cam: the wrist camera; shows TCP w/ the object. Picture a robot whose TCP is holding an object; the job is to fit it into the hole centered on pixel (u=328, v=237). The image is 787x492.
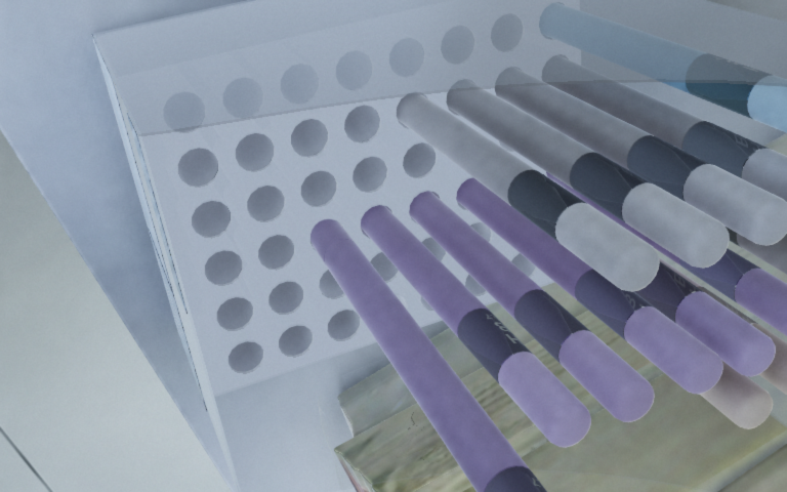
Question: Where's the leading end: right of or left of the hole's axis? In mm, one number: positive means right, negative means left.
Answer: -3.3

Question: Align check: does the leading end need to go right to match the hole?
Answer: Yes

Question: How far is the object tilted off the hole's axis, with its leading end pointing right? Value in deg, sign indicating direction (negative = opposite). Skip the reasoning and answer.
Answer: +1

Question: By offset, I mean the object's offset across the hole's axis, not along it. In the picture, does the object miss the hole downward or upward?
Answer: It misses upward in the picture.

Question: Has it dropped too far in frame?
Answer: No
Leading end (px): (325,233)
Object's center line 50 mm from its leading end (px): (397,333)
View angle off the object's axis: 29 deg
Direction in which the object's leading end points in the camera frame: [-0.35, -0.41, 0.84]
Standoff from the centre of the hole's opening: 8.7 mm
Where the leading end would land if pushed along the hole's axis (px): (315,219)
